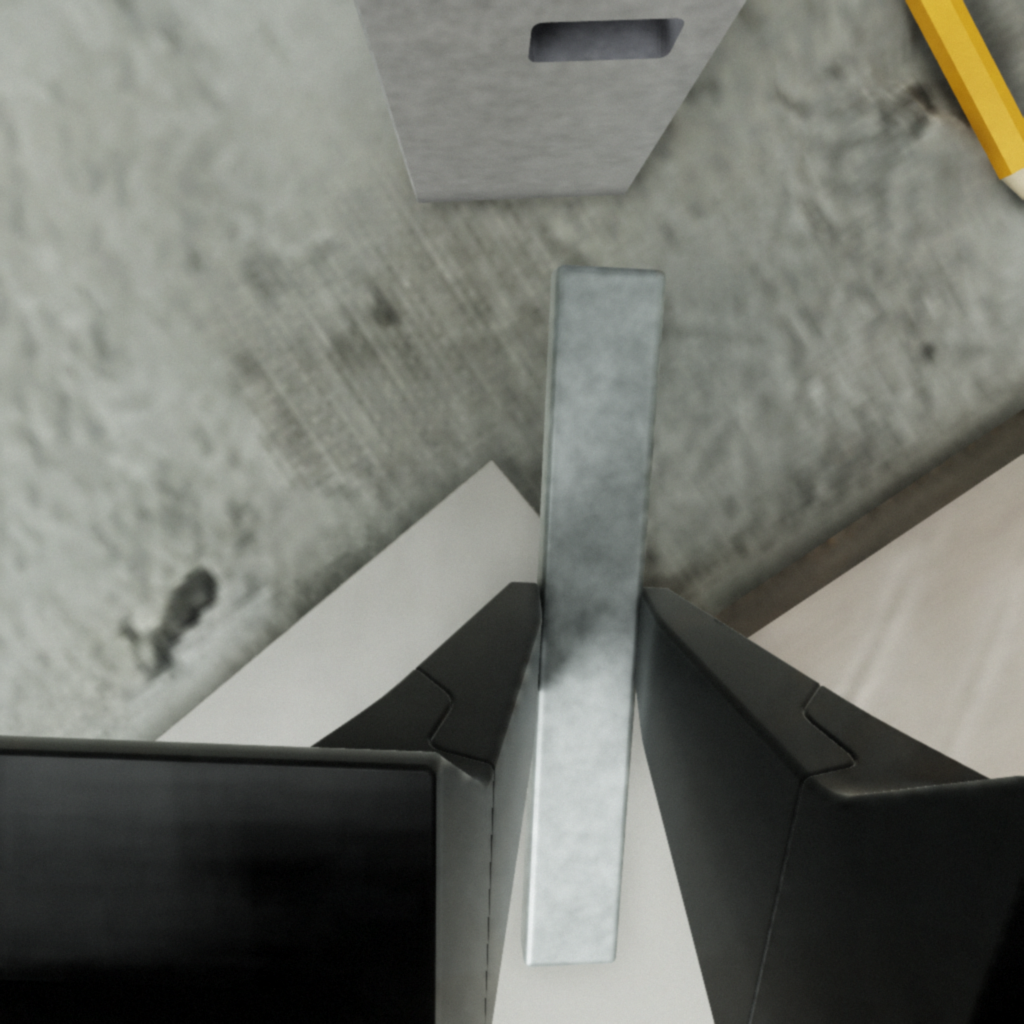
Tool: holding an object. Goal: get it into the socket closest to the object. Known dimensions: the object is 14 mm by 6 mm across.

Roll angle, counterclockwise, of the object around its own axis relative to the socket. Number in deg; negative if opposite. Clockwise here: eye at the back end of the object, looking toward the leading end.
-4
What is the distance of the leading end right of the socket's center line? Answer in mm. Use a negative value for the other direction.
0
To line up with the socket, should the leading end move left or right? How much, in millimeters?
0 mm
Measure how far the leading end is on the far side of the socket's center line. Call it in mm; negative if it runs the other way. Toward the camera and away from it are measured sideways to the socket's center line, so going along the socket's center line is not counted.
-2
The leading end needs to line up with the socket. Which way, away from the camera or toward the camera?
away
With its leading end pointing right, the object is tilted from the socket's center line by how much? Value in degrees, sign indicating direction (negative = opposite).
5
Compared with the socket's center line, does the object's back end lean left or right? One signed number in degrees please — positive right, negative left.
-5
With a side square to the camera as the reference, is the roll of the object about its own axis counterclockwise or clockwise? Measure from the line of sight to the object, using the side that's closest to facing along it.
clockwise
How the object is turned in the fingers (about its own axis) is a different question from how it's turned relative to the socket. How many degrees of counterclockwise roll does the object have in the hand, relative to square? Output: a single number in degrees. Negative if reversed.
-6
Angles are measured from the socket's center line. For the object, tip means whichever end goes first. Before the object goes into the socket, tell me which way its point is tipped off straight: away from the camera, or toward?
Toward
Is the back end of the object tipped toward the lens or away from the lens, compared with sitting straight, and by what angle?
Away from the lens, 4°
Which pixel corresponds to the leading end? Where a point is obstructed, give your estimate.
(608, 268)
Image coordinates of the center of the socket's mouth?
(603, 41)
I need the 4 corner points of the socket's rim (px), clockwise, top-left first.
(532, 22), (687, 17), (667, 58), (527, 62)
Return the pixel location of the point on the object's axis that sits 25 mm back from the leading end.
(596, 463)
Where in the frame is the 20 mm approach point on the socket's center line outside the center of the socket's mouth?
(608, 206)
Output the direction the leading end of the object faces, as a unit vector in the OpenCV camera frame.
[0.04, -0.98, -0.19]
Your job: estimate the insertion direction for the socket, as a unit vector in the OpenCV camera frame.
[-0.05, -0.99, -0.12]
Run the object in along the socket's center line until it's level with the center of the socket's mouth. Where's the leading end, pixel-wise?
(601, 33)
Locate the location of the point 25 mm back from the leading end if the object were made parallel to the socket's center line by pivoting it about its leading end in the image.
(614, 465)
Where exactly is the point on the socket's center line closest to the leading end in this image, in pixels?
(610, 271)
